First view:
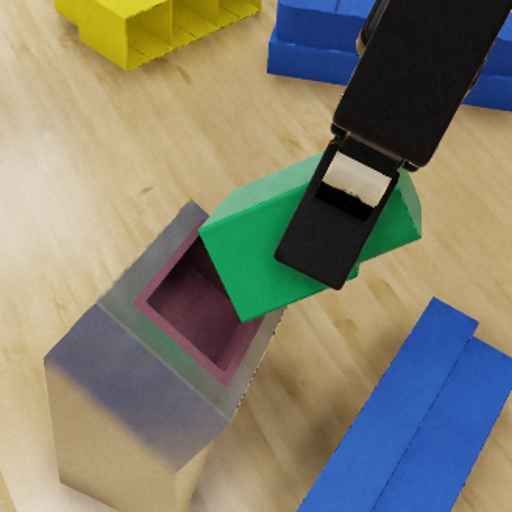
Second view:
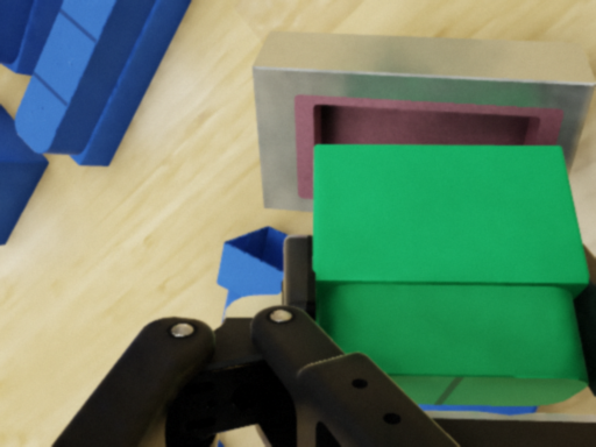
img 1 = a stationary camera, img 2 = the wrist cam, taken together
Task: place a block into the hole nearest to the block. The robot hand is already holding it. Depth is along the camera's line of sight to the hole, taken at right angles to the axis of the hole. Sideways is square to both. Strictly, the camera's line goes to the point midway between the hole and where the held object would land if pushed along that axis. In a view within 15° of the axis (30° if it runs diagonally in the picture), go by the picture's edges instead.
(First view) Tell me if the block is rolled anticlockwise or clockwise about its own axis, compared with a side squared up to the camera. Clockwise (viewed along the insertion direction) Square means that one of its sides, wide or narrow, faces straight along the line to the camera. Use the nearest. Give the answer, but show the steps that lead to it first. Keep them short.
Across its leading end, its midline runs from (217, 207) to (257, 294)
Square to the camera, that would run from (218, 206) to (256, 296)
So it's rolled about 9° anticlockwise
So: Anticlockwise

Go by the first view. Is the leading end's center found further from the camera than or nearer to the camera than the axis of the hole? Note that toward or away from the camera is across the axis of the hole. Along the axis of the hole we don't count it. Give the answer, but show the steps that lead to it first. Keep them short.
The first view: leading end at (237, 251), hole at (213, 295)
The second view: leading end at (428, 177), hole at (419, 157)
Let g be the gap along the axis, d the offset away from the first view's camera, and s the offset downward in the first view
s ≈ -4.6 mm
In the first view it looks 15.3 mm out along the axis: 0.88 g + 0.47 d = 15.3
In the second view it looks 2.7 mm across the axis (right is positive): 0.99 d - 0.14 s = 2.7
Solving: g = 16.3 mm, d = 2.1 mm
So: Further

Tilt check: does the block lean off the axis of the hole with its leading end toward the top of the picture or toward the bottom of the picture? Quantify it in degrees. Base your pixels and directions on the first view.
22 degrees up

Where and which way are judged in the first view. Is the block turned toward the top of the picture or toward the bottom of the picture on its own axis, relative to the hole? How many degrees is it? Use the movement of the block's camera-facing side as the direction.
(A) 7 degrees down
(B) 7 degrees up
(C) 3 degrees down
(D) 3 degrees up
D

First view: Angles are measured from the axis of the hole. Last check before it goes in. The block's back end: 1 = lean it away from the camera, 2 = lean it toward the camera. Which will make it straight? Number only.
2

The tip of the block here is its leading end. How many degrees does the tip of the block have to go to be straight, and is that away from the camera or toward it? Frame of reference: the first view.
10°, away from the camera
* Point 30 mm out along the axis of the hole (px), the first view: (273, 235)
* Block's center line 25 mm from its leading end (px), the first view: (307, 222)
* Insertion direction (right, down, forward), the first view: [-0.67, 0.65, 0.35]
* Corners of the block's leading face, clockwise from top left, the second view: (313, 143), (563, 145), (526, 206), (313, 204)
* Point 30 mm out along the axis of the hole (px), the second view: (416, 220)
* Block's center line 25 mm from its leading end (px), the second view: (435, 260)
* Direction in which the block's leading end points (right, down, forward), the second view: [0.02, -0.88, 0.47]
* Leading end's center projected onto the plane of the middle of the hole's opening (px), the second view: (429, 145)
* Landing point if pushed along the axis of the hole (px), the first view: (205, 283)

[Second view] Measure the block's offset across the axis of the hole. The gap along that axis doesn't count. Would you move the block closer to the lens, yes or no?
No

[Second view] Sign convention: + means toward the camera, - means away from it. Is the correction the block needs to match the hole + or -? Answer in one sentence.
The correction is -.
